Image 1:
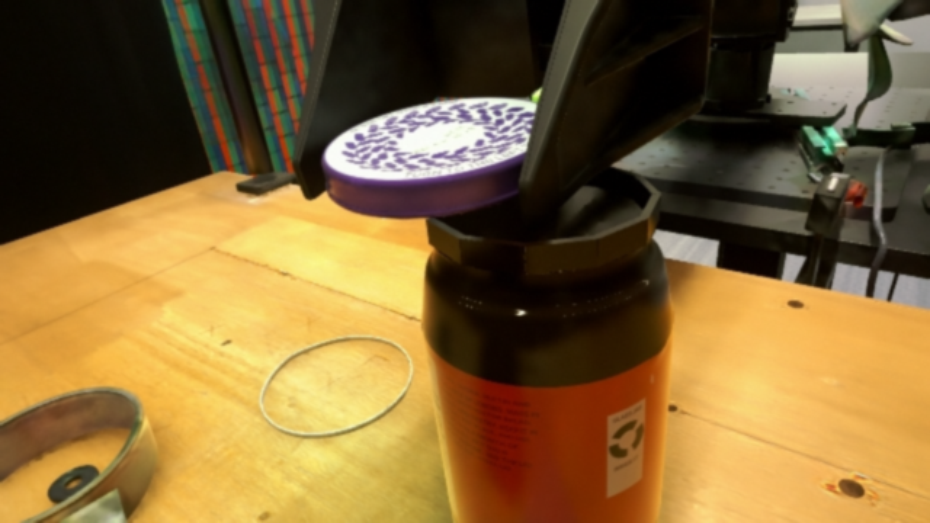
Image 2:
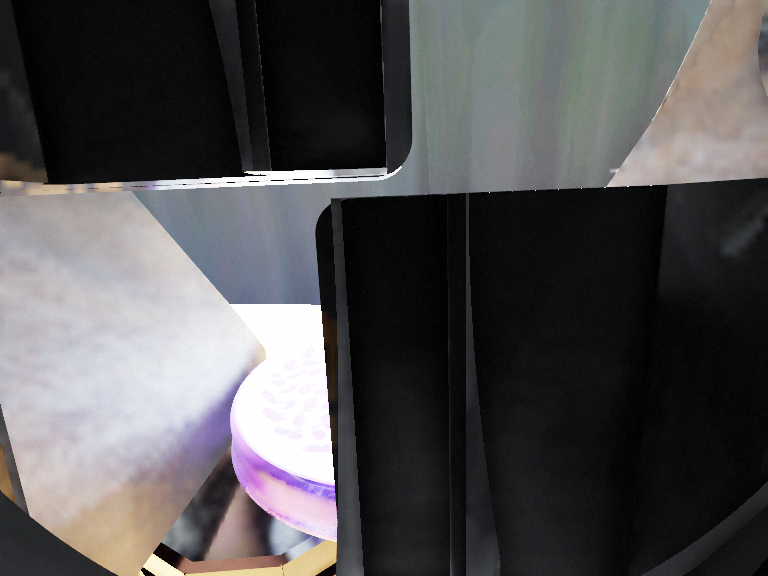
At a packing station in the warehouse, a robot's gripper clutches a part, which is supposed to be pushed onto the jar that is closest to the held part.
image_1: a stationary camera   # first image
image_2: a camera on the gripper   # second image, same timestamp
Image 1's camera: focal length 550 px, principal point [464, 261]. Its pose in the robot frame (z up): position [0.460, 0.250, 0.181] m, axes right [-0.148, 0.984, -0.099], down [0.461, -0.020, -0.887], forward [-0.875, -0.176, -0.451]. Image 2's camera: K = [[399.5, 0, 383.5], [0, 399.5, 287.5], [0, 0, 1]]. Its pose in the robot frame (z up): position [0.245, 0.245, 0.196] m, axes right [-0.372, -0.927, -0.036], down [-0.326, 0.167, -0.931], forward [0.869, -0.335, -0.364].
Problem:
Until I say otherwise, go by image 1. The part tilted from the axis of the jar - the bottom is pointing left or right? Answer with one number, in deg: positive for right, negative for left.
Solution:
+2
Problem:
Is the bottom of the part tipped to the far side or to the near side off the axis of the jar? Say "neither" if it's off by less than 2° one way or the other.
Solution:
far side
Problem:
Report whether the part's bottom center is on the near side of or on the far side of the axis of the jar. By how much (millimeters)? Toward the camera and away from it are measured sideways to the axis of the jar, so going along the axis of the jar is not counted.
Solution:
far side, 13.5 mm
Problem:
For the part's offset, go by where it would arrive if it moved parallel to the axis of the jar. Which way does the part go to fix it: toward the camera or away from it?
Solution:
Toward the camera, 13.5 mm.
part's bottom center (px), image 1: [445, 164]
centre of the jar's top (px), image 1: [537, 195]
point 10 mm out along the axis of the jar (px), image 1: [536, 158]
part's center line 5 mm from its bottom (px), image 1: [442, 147]
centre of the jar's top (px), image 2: [270, 441]
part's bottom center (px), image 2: [388, 414]
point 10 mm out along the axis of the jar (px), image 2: [264, 405]
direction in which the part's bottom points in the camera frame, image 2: [0.04, 0.96, 0.29]
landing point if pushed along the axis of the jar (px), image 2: [389, 437]
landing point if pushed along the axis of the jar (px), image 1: [448, 186]
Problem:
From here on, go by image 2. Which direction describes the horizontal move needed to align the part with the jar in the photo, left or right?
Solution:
Left
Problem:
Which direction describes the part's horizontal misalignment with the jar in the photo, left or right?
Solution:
Right
